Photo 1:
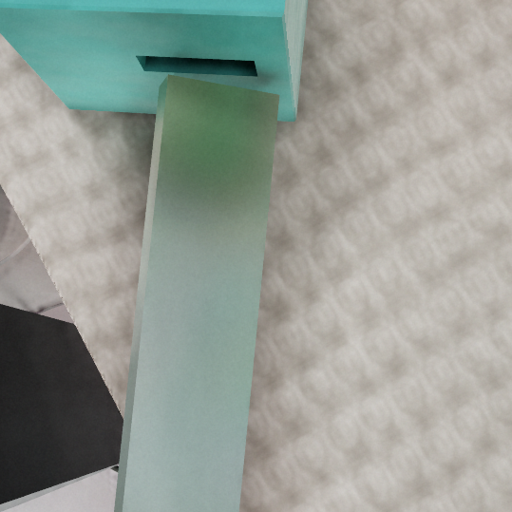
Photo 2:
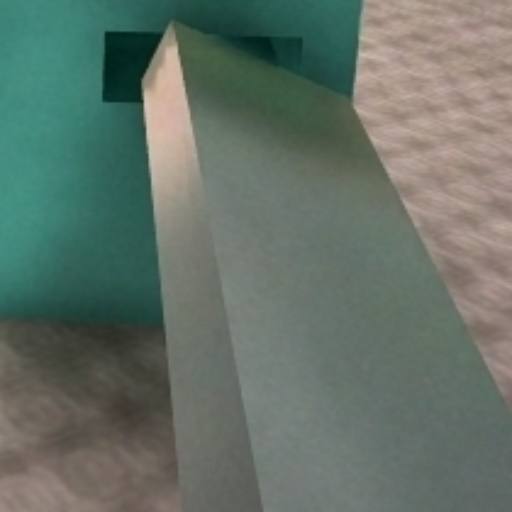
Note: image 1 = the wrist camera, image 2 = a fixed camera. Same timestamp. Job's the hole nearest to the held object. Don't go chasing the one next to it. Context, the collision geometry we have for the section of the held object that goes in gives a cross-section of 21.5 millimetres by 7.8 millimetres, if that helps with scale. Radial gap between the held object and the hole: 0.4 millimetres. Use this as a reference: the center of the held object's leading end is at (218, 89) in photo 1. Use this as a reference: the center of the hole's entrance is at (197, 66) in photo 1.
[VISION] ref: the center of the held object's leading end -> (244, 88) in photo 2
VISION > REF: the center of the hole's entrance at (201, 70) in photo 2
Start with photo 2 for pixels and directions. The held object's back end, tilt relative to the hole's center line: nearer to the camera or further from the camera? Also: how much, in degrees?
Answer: 0°
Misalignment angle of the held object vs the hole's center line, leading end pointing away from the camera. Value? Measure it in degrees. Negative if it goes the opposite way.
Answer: 0
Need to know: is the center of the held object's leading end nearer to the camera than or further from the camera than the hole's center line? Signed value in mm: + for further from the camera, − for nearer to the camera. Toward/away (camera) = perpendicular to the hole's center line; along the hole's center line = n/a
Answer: 2
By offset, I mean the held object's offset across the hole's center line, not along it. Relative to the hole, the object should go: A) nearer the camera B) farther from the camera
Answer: A
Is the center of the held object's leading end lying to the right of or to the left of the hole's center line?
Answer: Right
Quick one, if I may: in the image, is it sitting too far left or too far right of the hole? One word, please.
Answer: right
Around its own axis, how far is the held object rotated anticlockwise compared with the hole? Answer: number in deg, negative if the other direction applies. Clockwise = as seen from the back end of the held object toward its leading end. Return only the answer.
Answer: -23
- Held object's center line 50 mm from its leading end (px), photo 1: (192, 355)
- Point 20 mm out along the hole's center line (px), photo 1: (185, 169)
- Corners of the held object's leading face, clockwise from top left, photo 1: (168, 74), (280, 93), (266, 104), (159, 86)
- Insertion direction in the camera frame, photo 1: [0.11, -0.99, 0.11]
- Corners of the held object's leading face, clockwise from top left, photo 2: (172, 19), (348, 96), (315, 155), (141, 80)
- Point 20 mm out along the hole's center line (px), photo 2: (215, 137)
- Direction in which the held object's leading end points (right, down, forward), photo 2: [0.07, -0.32, 0.94]
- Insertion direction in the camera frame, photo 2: [0.07, -0.32, 0.94]
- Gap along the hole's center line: 4 mm
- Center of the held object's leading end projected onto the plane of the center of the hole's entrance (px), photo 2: (241, 75)
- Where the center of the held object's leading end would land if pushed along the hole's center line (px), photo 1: (221, 68)
